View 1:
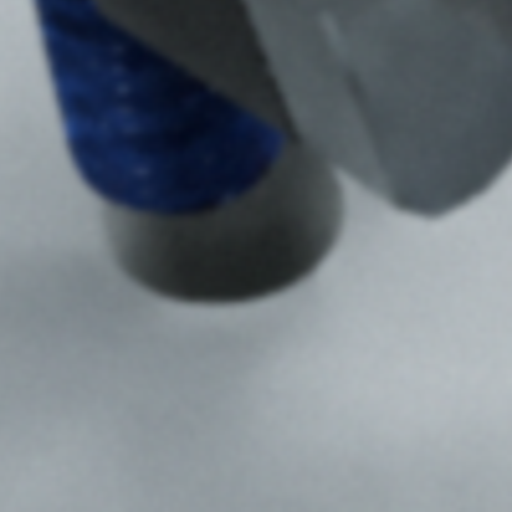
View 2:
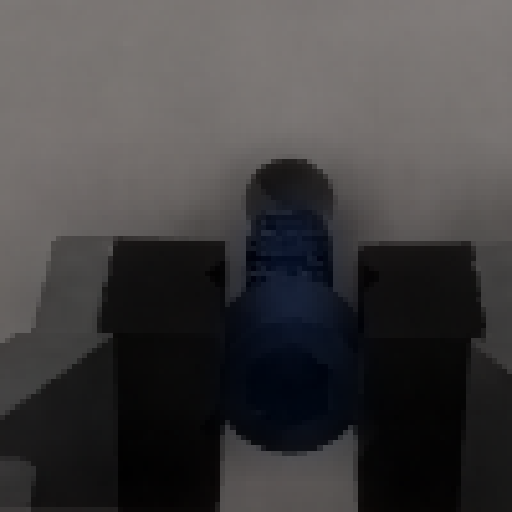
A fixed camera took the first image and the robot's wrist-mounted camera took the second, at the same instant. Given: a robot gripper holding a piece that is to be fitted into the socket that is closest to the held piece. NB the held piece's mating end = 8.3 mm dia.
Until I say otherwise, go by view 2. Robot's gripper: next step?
Swing the piece's tail end 4° left and 7° toward the camera, pivoting on its leading end. Shift the piece 0.7 mm left and 2.1 mm toward the camera. Then guide it straight in.
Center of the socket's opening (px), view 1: (222,211)
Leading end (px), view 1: (178,134)
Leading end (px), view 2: (289,242)
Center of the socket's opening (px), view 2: (289,202)
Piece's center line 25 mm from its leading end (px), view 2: (291,366)
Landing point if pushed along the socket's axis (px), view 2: (292,223)
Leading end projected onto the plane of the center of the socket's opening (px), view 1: (192,249)
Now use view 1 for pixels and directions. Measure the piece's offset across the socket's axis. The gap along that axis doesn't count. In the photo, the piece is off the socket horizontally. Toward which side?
The left side
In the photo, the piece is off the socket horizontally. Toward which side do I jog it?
The right side
